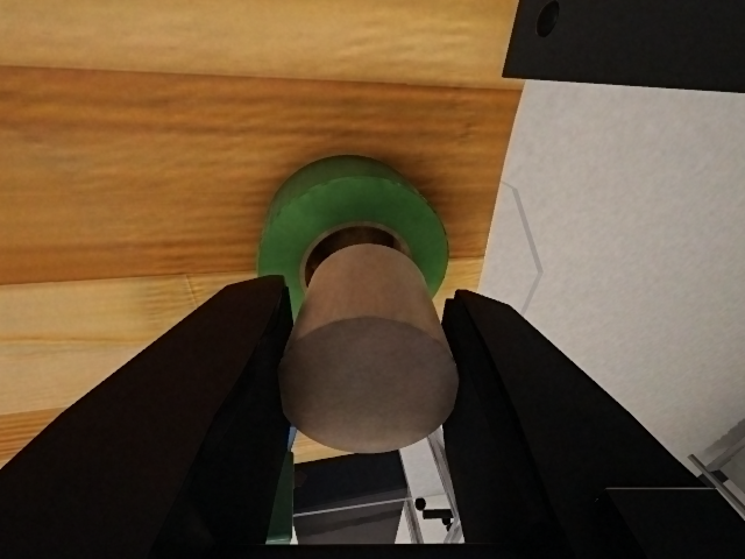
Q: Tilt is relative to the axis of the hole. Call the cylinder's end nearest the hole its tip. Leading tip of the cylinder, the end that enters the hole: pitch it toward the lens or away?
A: Toward the lens

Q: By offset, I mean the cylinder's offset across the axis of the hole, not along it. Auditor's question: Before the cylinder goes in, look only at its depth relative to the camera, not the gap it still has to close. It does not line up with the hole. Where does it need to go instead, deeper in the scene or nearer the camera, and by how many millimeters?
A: Deeper in the scene, 4 mm

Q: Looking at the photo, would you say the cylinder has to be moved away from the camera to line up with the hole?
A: Yes

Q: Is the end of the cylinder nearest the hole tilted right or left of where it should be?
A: right

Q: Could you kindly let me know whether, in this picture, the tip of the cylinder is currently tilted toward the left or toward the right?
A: The tip is tilted toward the right.
